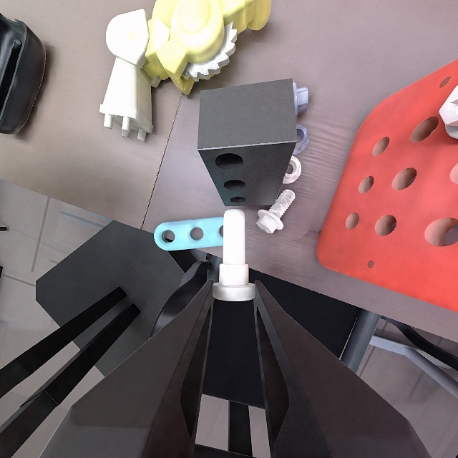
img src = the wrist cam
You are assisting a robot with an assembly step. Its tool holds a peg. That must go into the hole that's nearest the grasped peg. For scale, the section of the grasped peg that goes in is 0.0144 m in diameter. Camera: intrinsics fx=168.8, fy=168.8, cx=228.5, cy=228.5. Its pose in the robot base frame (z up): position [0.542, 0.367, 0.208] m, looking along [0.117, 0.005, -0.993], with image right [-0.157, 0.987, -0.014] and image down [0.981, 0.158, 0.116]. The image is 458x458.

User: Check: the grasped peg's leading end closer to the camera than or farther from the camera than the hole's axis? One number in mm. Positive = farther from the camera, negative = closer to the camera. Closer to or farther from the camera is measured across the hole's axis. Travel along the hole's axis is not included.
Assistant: -0.4
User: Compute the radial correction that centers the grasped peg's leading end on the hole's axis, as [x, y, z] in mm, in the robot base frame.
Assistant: [0.1, 0.1, -0.3]
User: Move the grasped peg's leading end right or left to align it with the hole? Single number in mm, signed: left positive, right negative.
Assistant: -0.1
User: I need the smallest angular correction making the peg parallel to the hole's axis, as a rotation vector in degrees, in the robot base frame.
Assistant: [0, -1, 0]
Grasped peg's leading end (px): (234, 211)
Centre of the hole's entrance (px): (234, 185)
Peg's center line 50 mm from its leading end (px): (233, 287)
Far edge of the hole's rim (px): (234, 190)
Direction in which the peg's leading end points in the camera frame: [0.01, -0.98, 0.19]
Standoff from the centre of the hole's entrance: 19.6 mm
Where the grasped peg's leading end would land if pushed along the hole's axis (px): (234, 185)
